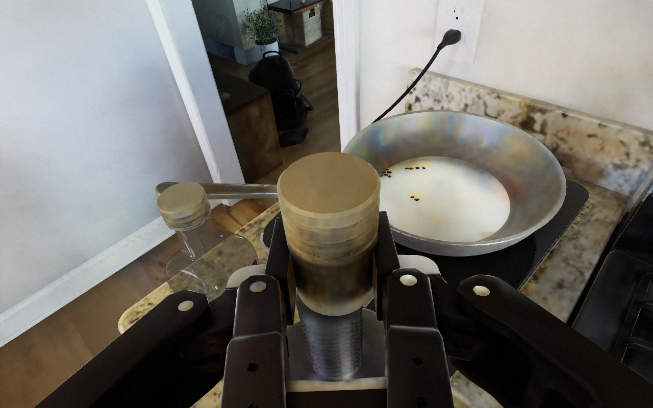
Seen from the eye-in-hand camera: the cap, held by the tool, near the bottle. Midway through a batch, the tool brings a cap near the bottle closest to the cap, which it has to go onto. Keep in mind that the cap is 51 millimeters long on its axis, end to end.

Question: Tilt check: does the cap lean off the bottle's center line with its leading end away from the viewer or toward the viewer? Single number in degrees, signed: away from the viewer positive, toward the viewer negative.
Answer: -0.7

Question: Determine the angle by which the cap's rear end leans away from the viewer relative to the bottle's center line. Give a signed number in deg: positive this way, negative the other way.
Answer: 0.7
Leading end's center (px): (334, 281)
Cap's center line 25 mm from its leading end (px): (332, 238)

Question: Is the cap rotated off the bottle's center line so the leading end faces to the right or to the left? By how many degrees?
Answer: Left, 1.3°
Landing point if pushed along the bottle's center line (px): (337, 306)

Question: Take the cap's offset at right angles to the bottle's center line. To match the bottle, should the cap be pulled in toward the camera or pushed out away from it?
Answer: Pushed out

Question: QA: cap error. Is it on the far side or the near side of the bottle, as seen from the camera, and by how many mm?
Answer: Near side, 5 mm
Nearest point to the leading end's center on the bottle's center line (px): (325, 272)
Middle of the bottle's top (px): (328, 297)
